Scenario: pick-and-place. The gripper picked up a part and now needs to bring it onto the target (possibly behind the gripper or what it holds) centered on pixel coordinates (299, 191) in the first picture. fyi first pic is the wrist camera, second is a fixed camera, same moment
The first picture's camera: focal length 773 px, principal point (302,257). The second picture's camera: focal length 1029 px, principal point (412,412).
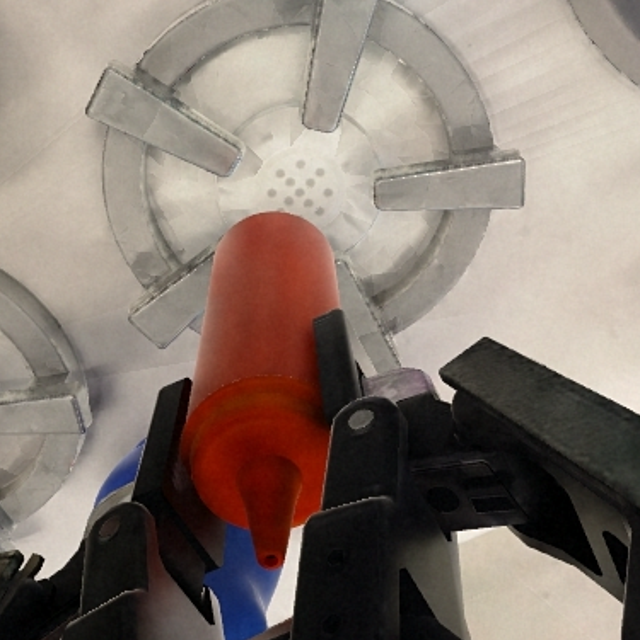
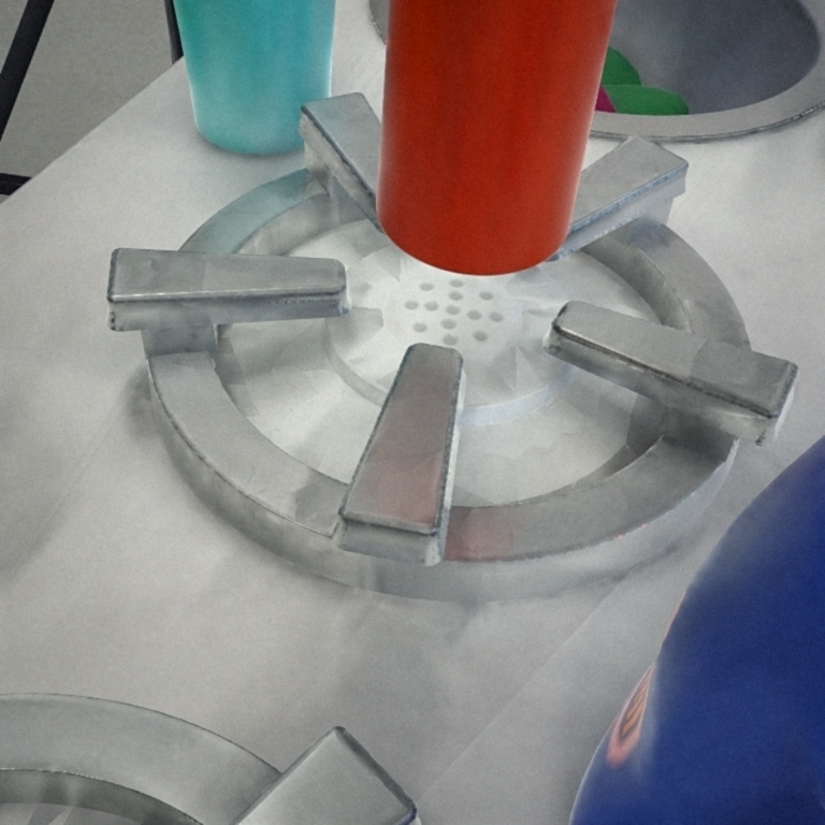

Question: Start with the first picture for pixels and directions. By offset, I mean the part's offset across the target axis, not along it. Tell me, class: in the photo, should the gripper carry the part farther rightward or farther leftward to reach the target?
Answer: It should carry it farther rightward.
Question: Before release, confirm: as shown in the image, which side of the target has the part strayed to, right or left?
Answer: Left
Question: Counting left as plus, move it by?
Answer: -8.3 mm
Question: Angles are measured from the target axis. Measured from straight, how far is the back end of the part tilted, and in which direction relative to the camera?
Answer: 2°, away from the camera
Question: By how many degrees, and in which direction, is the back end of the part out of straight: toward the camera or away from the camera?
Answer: 2°, away from the camera
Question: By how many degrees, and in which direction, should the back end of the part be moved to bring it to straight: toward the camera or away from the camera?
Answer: 2°, toward the camera
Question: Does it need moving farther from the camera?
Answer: No.
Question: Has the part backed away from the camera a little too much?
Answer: Yes
